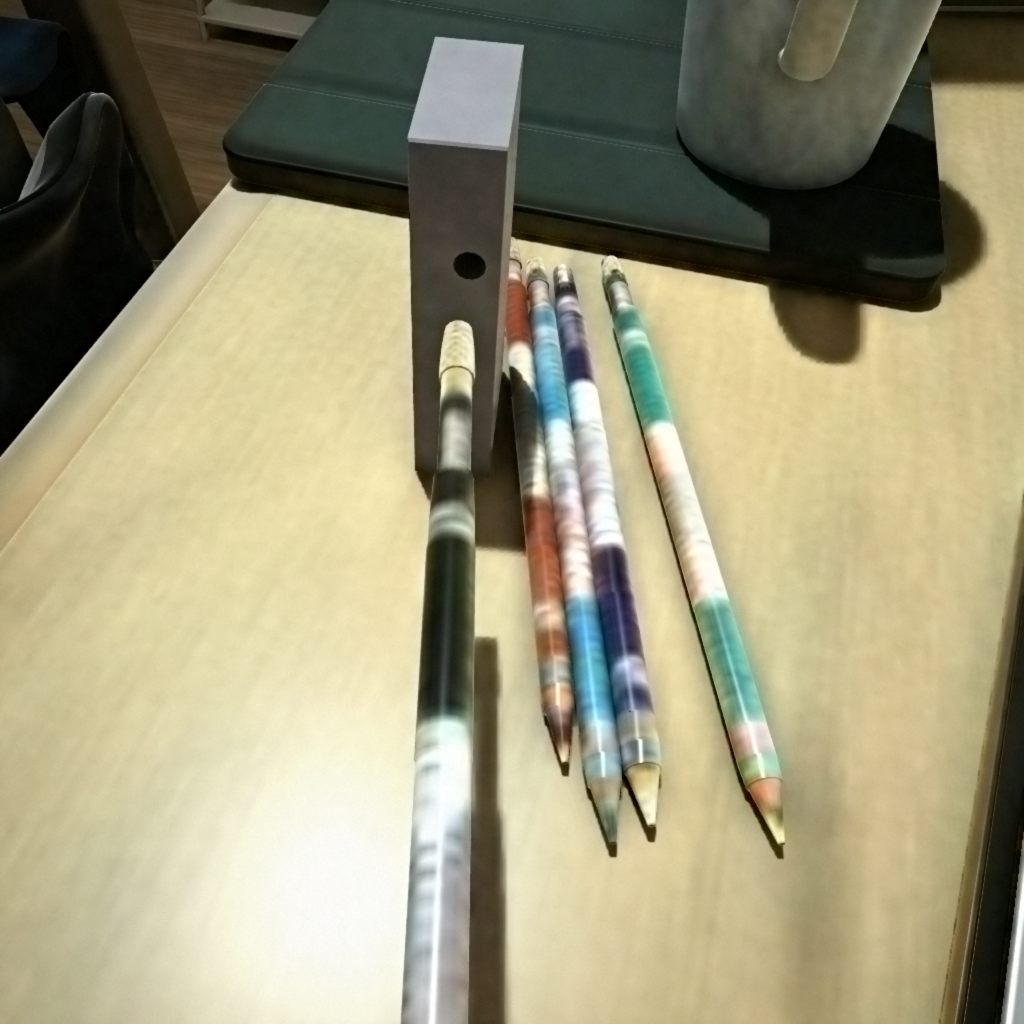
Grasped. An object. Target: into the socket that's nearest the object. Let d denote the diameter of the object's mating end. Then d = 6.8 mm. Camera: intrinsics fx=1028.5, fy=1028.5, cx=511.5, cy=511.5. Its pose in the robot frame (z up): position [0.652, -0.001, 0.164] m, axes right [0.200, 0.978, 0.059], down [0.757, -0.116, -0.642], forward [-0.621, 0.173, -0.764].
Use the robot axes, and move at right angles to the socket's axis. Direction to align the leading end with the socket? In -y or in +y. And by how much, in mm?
-y, 1 mm
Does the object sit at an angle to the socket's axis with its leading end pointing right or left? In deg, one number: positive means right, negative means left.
-5
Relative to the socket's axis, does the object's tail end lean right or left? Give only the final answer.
right
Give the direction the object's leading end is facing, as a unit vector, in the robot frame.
[-0.98, 0.19, -0.06]
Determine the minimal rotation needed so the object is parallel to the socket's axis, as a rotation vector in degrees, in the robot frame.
[1, 3, -5]
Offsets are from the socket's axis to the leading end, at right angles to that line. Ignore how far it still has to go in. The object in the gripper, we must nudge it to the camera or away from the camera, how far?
Away from the camera, 8 mm.
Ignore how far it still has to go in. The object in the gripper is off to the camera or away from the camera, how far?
To the camera, 8 mm.
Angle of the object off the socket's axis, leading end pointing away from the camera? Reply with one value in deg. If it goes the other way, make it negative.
4
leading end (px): (458, 330)
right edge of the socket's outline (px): (485, 269)
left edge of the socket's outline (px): (453, 262)
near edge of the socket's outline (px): (471, 252)
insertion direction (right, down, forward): [0.08, -0.76, 0.65]
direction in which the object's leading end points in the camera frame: [-0.01, -0.73, 0.69]
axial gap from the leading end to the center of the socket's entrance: 31 mm
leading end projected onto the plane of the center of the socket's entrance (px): (474, 238)
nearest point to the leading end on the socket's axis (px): (453, 358)
